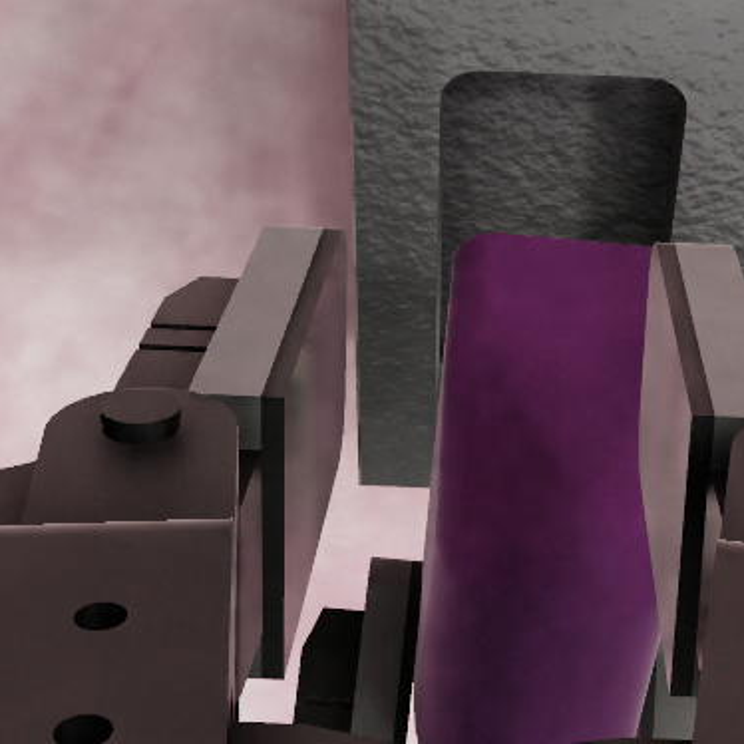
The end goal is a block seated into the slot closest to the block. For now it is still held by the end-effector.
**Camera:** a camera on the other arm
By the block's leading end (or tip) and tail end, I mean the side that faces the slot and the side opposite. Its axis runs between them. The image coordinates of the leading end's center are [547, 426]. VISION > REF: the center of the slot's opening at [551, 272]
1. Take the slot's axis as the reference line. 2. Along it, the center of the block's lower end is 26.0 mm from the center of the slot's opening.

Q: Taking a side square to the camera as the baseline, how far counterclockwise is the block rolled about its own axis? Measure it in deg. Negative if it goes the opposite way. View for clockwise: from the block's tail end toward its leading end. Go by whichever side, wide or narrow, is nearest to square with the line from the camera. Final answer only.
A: -5
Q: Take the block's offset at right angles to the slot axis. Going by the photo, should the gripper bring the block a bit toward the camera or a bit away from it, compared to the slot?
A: A bit toward the camera, 2 mm.
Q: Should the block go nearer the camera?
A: Yes
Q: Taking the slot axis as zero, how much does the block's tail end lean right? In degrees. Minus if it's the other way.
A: -1
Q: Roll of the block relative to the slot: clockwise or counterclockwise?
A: clockwise
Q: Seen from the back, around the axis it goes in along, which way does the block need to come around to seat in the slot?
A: Counterclockwise
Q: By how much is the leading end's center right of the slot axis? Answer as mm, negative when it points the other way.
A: 0
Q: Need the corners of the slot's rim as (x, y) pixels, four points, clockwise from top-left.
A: [440, 67], [691, 79], [644, 443], [434, 434]
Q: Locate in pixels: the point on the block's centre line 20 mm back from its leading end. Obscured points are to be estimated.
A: [543, 555]
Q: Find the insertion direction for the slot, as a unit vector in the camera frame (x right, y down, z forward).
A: [0.02, -0.65, 0.76]
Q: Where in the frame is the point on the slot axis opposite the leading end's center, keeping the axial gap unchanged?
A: [549, 416]
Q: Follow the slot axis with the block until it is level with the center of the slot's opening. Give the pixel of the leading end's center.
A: [549, 282]
